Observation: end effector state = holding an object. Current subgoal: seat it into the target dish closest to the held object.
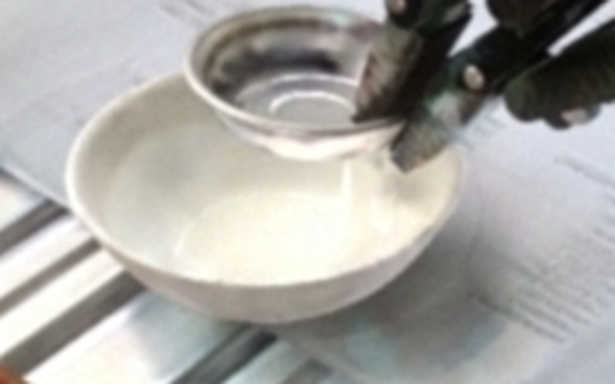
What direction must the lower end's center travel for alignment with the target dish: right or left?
Left

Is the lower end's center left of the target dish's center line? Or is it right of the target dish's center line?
Right

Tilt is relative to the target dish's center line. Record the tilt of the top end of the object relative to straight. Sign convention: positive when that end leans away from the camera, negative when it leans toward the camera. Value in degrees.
4°

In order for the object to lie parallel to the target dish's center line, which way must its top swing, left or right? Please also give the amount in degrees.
4° left

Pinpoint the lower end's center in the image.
(313, 116)

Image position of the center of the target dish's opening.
(266, 163)

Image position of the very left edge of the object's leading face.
(218, 113)

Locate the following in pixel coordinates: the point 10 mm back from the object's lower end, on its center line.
(315, 82)

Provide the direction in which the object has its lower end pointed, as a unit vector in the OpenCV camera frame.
[-0.11, 0.84, 0.53]

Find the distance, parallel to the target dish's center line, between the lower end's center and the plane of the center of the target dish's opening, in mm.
14.3 mm

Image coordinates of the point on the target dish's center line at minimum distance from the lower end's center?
(264, 117)

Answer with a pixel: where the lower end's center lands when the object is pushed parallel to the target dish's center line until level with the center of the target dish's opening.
(314, 163)

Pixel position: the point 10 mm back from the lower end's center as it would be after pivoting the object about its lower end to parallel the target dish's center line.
(312, 83)

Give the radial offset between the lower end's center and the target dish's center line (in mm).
12.1
